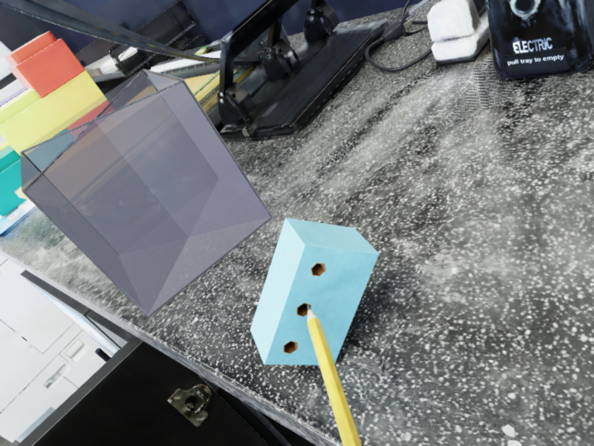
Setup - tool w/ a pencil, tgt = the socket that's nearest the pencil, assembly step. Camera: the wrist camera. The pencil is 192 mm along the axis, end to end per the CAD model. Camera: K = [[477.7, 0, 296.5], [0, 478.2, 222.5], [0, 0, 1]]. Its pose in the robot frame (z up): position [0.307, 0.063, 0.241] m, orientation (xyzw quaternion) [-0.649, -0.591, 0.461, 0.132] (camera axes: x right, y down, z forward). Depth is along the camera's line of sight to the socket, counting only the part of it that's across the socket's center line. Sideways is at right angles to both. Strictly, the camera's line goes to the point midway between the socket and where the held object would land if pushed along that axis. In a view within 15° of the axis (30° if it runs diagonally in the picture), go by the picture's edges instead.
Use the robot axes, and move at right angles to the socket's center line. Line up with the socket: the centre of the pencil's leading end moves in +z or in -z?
-z
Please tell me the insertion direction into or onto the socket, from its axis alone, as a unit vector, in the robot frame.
[-0.87, -0.49, 0.00]
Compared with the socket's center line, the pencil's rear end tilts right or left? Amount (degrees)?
left, 9°
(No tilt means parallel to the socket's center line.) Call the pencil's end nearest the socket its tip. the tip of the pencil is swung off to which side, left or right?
right
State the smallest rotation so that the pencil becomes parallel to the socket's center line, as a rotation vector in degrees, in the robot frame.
[-1, 1, 9]
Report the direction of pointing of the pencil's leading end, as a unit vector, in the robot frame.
[-0.94, -0.35, -0.02]
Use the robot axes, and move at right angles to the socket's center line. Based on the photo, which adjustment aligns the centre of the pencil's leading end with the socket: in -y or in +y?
-y
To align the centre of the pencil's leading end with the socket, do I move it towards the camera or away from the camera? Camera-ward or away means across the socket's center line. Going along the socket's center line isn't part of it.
away
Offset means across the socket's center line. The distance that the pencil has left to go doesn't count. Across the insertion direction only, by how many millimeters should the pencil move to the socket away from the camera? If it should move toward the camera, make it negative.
+8 mm
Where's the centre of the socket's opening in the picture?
(304, 309)
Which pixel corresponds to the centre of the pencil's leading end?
(307, 304)
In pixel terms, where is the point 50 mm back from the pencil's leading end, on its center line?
(329, 373)
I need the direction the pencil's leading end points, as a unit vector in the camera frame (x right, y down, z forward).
[-0.18, -0.50, 0.85]
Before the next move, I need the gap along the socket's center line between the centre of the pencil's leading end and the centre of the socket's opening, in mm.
7 mm
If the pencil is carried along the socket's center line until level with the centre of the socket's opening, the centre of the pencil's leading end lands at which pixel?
(303, 298)
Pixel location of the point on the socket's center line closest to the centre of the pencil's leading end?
(307, 316)
